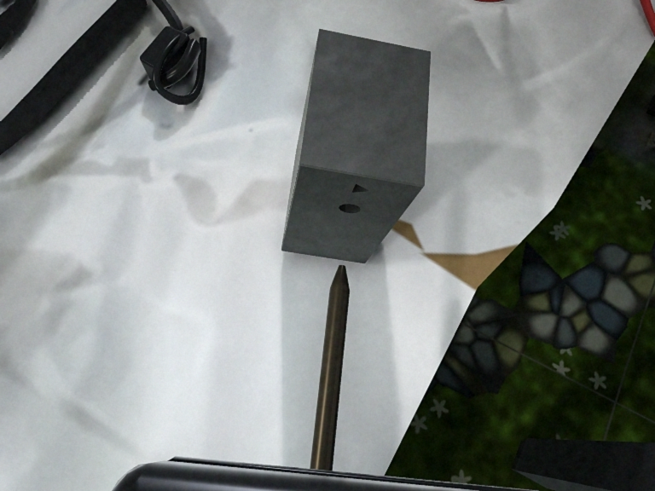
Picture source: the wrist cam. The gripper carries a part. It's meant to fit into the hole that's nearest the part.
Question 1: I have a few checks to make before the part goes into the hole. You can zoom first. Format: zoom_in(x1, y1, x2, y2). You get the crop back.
zoom_in(240, 180, 470, 410)
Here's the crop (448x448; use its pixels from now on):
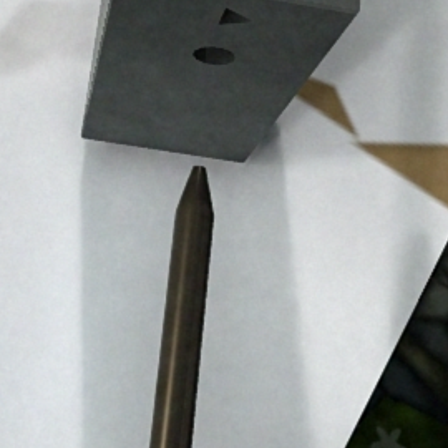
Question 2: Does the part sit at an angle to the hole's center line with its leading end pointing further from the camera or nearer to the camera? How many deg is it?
3° nearer
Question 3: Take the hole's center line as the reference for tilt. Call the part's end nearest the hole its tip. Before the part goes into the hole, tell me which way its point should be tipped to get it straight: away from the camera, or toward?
Away
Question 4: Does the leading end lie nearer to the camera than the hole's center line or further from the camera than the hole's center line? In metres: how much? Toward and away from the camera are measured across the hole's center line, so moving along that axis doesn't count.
0.0022 m nearer
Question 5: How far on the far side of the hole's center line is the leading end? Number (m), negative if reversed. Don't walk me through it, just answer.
-0.0022
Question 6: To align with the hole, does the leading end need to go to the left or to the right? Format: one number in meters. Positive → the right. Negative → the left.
0.0005
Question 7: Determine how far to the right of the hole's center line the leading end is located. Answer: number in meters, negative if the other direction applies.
-0.0005
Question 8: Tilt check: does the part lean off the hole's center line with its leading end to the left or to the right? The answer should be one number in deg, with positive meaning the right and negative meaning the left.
0
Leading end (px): (199, 167)
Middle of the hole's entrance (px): (214, 56)
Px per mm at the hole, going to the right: 6.5
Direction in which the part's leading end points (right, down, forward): [0.11, -0.95, 0.30]
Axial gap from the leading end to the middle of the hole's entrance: 0.0189 m
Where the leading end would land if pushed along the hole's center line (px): (211, 49)
